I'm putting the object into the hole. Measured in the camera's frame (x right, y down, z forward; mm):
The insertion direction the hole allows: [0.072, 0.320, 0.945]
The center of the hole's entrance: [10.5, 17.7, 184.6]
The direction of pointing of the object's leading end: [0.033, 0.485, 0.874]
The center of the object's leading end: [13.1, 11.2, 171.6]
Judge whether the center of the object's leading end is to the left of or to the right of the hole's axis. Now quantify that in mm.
4 mm right
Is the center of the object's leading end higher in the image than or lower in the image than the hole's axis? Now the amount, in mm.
2 mm higher
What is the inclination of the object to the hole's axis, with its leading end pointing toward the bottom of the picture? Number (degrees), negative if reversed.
10.3
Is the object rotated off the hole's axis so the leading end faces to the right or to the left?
left
